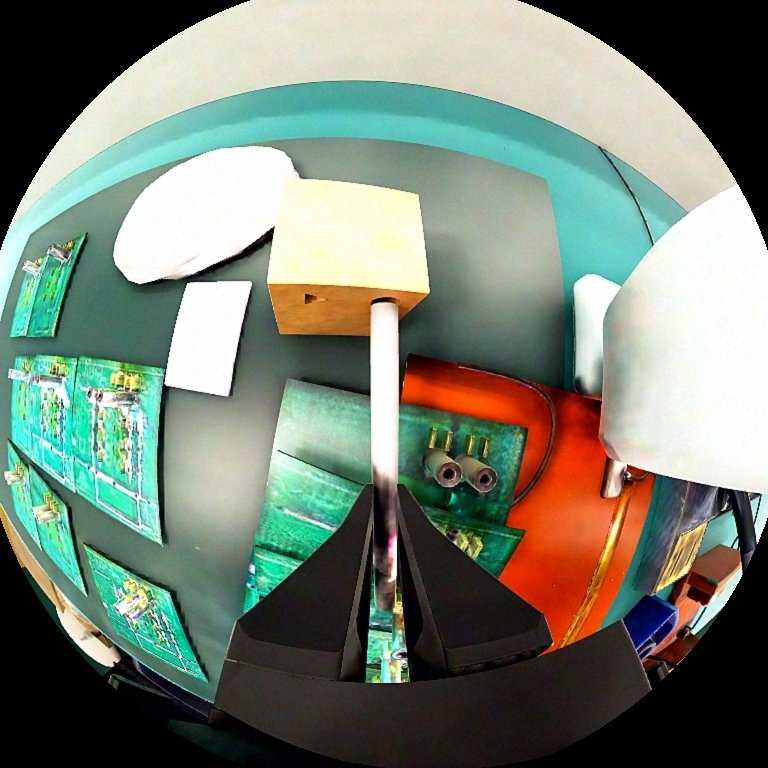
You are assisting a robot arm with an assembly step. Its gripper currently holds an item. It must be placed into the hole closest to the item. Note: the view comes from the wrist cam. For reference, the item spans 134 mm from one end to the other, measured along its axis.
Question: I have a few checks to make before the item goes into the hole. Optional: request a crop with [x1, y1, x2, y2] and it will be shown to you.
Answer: [320, 270, 470, 420]
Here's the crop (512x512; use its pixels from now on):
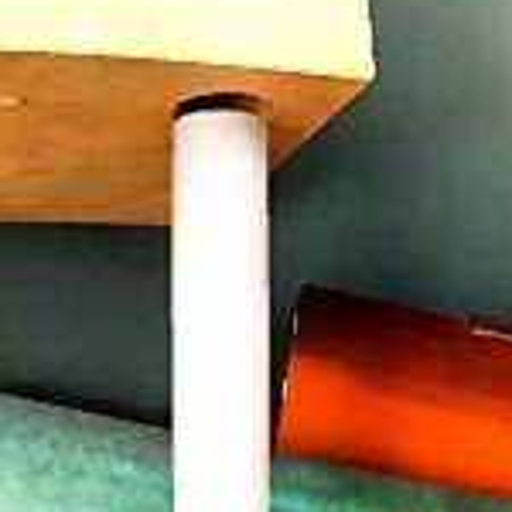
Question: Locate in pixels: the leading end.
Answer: (219,120)
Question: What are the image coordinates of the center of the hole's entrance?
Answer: (223,113)
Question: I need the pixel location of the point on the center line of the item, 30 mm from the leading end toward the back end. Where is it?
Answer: (220,401)
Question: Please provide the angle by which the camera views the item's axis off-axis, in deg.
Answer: 76 degrees
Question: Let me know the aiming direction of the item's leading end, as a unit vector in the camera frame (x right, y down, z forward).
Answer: [0.00, -1.00, -0.04]
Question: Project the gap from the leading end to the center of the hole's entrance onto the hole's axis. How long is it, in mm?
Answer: 1.0 mm
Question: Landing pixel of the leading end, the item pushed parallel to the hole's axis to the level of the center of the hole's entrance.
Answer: (219,111)
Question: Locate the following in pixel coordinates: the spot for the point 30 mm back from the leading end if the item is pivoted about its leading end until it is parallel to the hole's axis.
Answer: (230,400)
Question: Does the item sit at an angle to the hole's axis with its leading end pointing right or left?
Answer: Right
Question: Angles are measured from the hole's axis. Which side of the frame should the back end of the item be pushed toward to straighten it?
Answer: Right
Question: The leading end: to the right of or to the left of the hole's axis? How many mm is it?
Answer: Left, 0.5 mm
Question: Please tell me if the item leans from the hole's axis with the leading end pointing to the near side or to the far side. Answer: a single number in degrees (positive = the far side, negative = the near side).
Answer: -8
